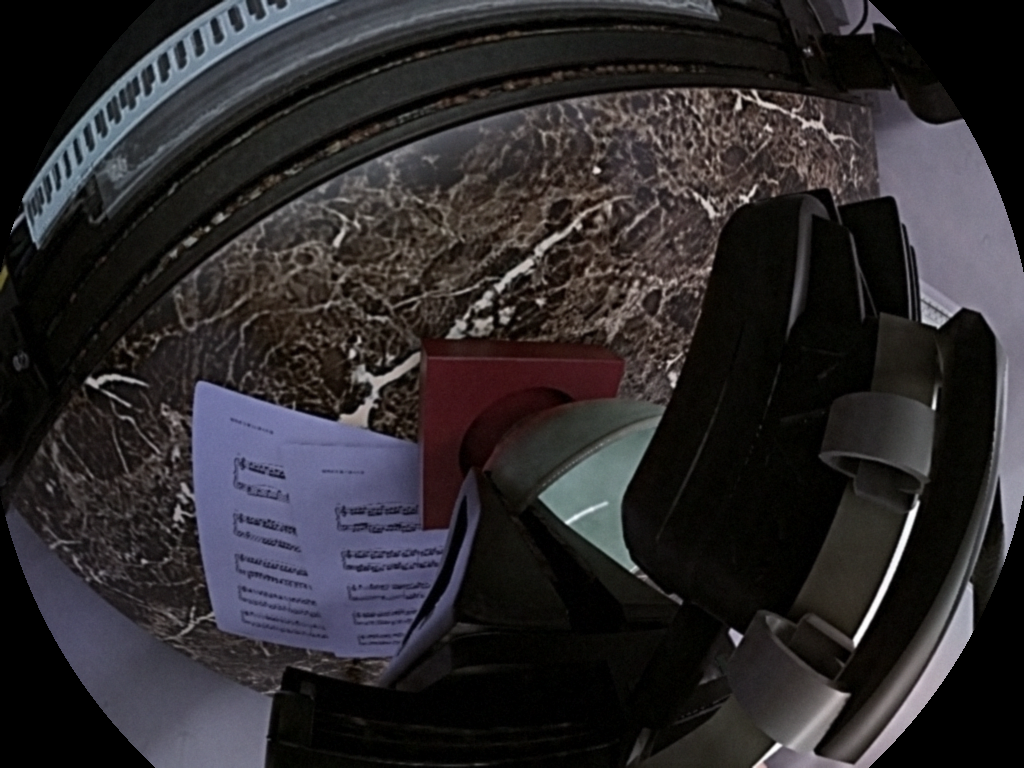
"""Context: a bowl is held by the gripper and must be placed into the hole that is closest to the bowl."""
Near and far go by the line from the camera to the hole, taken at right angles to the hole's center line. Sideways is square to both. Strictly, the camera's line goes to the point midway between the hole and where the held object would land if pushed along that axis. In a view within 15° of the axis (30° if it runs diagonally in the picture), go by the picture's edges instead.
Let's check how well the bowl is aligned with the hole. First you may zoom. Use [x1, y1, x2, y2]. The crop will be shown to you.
[400, 350, 660, 610]
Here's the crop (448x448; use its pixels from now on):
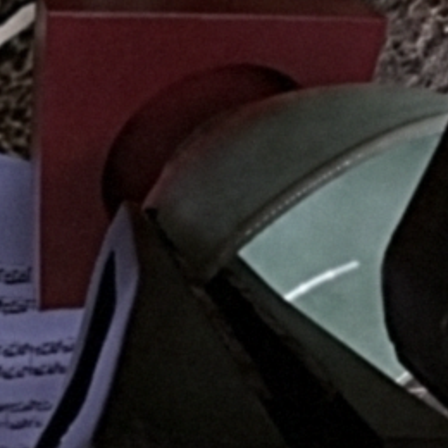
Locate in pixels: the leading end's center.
(240, 184)
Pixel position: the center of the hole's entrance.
(217, 173)
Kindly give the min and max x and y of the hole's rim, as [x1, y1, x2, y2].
[101, 63, 321, 262]
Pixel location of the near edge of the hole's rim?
(162, 87)
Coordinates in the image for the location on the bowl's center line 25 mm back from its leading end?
(281, 237)
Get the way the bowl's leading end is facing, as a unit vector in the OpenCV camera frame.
[-0.40, -0.44, 0.81]
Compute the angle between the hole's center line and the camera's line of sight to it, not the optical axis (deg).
42
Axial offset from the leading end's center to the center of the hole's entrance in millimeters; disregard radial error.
11 mm
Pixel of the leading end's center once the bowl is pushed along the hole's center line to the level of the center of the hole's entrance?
(226, 164)
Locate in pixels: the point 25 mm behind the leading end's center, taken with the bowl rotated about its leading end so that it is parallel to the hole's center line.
(275, 237)
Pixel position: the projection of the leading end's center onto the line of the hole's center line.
(230, 193)
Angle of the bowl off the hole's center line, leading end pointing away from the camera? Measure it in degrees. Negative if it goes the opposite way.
-4
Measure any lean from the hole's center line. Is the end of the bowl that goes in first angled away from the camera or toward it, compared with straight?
toward
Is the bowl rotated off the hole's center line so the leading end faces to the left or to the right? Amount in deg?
3° left
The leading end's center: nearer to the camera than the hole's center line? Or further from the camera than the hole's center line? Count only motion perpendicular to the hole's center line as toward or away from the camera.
nearer
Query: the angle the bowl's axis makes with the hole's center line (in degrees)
5
